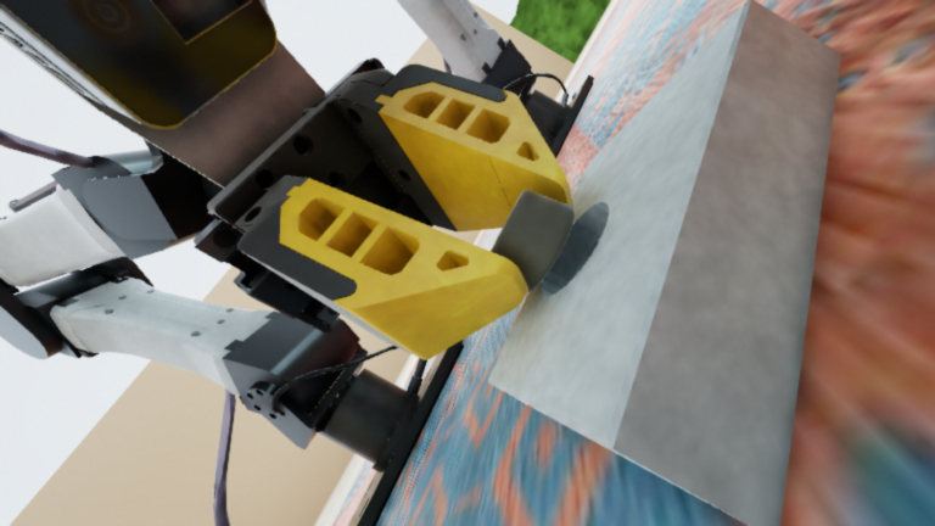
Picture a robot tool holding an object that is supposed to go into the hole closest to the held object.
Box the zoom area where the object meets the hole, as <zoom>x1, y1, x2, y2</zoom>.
<zoom>470, 220, 640, 390</zoom>
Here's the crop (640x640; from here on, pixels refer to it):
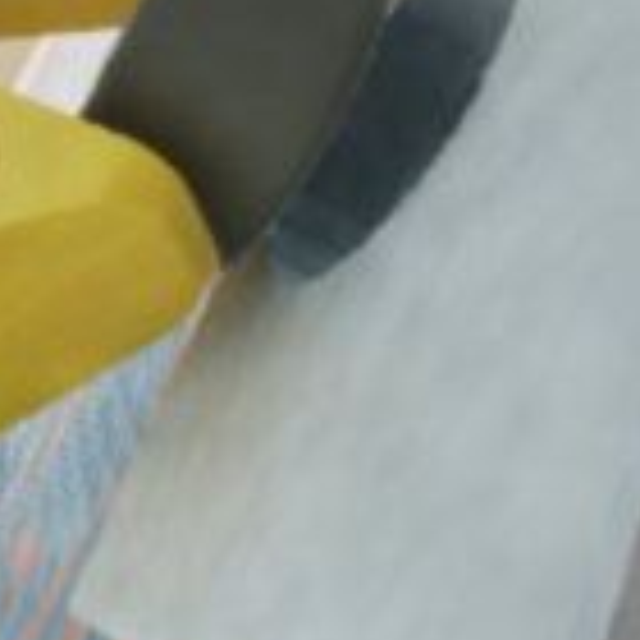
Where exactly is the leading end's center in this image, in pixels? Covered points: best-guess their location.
(301, 119)
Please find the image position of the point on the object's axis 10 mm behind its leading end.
(174, 53)
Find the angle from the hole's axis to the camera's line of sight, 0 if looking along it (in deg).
73 degrees
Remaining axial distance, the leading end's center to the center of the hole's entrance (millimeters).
3.0 mm
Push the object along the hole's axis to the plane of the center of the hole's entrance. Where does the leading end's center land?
(337, 140)
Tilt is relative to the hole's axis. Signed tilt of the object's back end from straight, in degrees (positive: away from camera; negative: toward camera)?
+3°
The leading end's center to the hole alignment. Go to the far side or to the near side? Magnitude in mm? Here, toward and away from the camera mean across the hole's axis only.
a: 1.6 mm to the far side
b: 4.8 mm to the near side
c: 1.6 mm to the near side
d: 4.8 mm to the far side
b
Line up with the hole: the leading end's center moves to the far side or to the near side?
Near side
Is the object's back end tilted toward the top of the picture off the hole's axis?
No
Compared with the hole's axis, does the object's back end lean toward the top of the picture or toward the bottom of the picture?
Down
